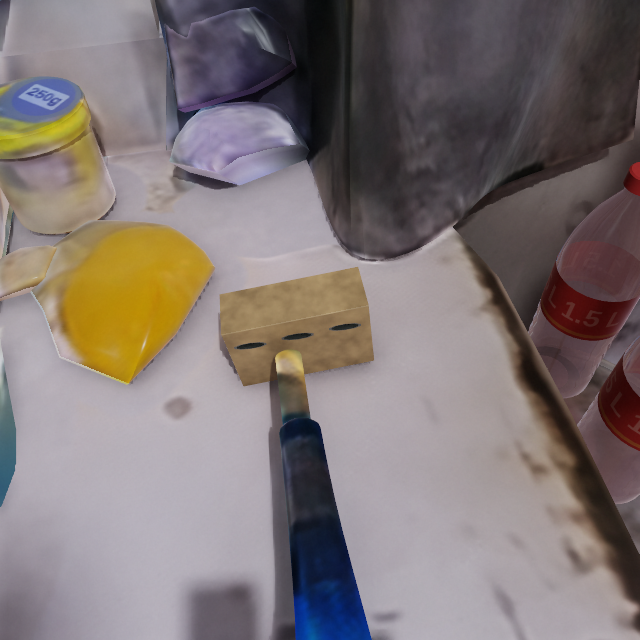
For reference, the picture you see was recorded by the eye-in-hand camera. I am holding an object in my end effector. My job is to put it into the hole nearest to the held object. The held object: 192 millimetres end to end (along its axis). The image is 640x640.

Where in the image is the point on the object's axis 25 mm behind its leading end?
(292, 385)
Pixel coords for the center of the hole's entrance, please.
(297, 336)
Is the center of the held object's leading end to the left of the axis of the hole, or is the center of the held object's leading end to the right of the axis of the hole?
left
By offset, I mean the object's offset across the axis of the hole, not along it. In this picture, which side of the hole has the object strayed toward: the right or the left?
It has strayed toward the left.
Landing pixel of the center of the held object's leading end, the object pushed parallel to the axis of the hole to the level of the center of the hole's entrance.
(286, 340)
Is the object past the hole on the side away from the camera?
Yes
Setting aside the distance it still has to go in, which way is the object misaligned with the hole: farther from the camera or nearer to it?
Farther
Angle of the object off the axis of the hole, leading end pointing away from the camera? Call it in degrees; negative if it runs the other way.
9
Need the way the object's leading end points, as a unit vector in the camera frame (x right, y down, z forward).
[-0.13, -0.63, 0.76]
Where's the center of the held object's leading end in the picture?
(287, 349)
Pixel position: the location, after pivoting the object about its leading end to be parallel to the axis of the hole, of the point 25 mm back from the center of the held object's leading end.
(293, 391)
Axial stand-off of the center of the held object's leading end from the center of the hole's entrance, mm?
6.0 mm
